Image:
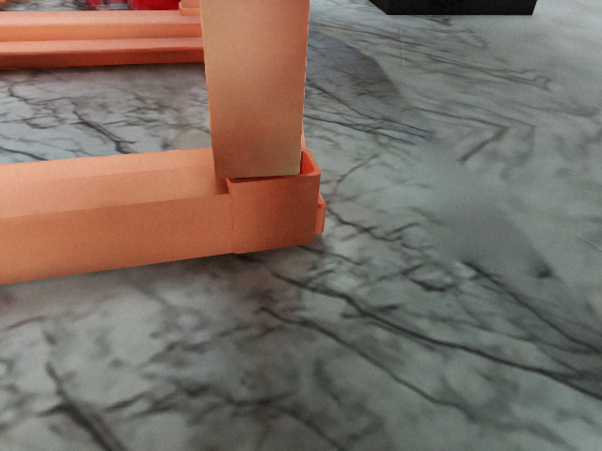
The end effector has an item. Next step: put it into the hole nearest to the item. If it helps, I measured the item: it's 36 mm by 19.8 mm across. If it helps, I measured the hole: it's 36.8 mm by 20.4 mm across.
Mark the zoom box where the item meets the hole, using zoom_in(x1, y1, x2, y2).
zoom_in(30, 0, 350, 320)
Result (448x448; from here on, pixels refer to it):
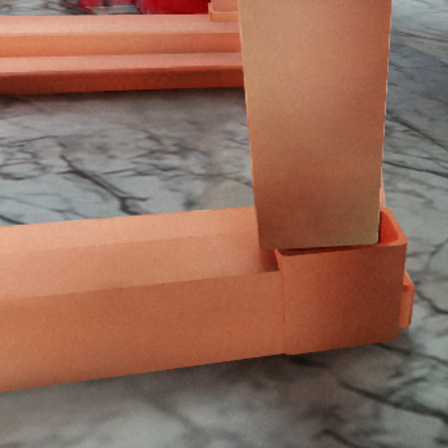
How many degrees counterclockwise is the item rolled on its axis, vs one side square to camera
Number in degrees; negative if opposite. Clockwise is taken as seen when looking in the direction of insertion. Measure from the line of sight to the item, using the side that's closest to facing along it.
5
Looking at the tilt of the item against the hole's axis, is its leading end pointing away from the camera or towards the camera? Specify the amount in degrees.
2° away
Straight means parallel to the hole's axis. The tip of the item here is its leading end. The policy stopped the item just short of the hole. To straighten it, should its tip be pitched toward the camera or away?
Its tip should be pitched toward the camera.
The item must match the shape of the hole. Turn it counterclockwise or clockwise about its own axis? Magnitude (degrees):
6° counterclockwise
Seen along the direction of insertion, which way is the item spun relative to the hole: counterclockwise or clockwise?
It's spun clockwise.
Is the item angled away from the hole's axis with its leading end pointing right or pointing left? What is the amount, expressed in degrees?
1° right
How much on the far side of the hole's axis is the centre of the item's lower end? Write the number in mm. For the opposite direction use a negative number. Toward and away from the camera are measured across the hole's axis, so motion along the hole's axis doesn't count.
-3
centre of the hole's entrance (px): (337, 230)
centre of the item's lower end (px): (316, 228)
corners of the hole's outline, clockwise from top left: (274, 218), (384, 209), (402, 241), (285, 253)
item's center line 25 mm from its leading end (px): (315, 154)
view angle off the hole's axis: 59°
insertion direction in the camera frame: [-0.06, 0.78, 0.62]
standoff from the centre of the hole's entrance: 2 mm
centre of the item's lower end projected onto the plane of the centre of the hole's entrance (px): (316, 235)
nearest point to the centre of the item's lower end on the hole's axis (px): (338, 223)
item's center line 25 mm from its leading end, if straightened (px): (316, 153)
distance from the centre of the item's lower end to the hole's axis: 8 mm
